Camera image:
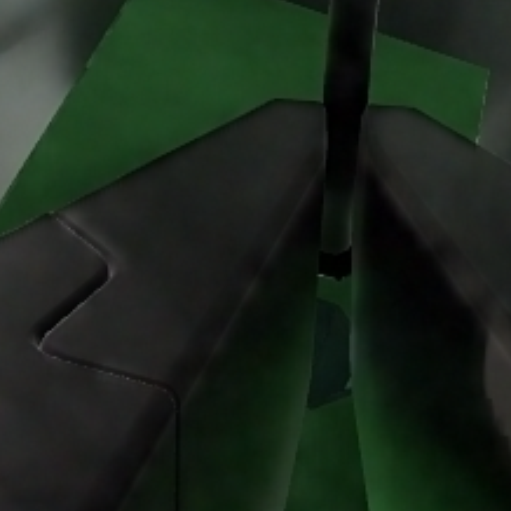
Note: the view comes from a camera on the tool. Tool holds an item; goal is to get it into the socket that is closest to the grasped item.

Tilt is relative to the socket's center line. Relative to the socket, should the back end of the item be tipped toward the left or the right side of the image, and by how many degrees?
Toward the right side, 8.1 degrees
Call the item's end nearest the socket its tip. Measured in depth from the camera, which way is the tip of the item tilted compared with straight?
Away from the camera
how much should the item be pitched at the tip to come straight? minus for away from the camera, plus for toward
+13.2°
